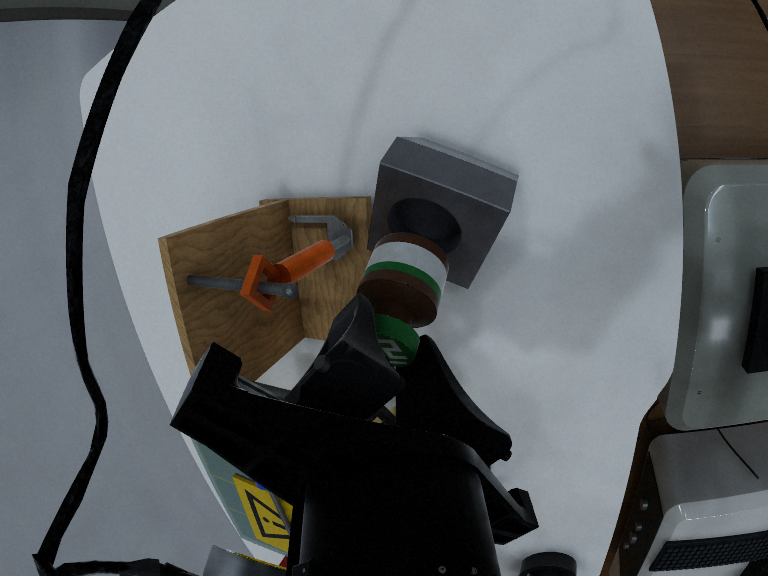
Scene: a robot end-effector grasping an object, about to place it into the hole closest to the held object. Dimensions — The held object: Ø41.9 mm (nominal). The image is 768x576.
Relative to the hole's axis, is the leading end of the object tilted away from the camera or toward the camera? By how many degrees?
Away, 1 degree
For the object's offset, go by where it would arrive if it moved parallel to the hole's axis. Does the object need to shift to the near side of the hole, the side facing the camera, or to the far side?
near
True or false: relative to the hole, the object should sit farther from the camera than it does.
False
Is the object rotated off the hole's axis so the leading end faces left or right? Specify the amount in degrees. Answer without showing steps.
Left, 4 degrees
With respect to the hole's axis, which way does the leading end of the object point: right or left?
Left
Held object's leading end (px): (411, 258)
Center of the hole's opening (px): (423, 228)
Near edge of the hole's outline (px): (434, 202)
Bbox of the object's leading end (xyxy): [375, 231, 448, 281]
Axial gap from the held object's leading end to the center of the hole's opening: 19.8 mm
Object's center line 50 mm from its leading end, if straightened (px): (378, 333)
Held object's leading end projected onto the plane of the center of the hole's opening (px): (422, 233)
